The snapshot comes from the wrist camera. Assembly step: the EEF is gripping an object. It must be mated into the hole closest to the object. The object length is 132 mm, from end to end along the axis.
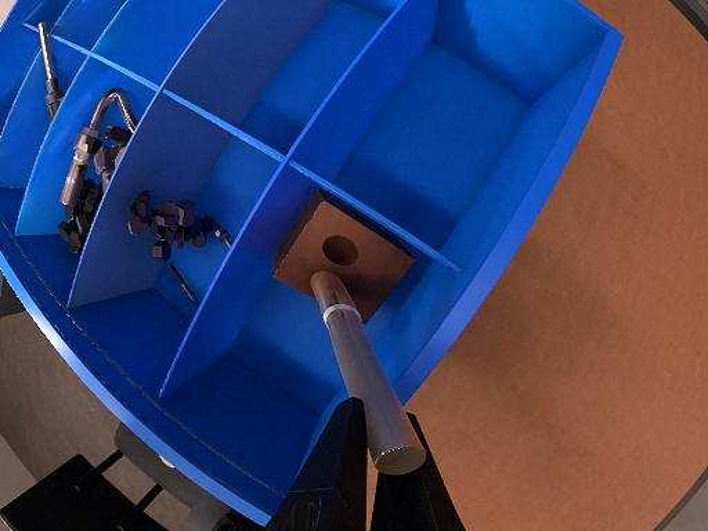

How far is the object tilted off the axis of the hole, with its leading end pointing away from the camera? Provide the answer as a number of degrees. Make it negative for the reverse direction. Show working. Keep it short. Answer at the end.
If it were straight, the object would be seen about 27° from end-on
It's seen about 26° from end-on
Its back end leans 27 - 26 = 1° toward the camera, so its leading end points away from the camera
Answer: 1
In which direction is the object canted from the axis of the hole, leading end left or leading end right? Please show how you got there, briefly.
Leading end at (326, 282)
50 mm back along its center line: (343, 324)
If it were straight, that would be at (337, 327)
The difference has a component of 6.3 px right
At about 2.04 px/mm, that's 6.3 / 2.04 = 3.1 mm
Its back end leans asin(3.1 / 50) = 4° that way, so its leading end points left
Answer: Left
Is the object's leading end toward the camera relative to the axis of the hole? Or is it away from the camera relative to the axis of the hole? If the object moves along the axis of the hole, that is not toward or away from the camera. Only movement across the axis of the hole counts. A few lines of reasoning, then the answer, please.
Leading end at (326, 282), hole at (340, 250)
Gap along the axis ≈ 7.1 mm
Pushed straight in, it lands at (325, 277)
Its miss has a component of 21.1 px away from the camera
Scale that way ≈ 1.45 px/mm
Offset = 21.1 / 1.45 = 14.6 mm
Answer: Away
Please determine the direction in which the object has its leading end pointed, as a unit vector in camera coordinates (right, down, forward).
[-0.24, -0.37, 0.90]
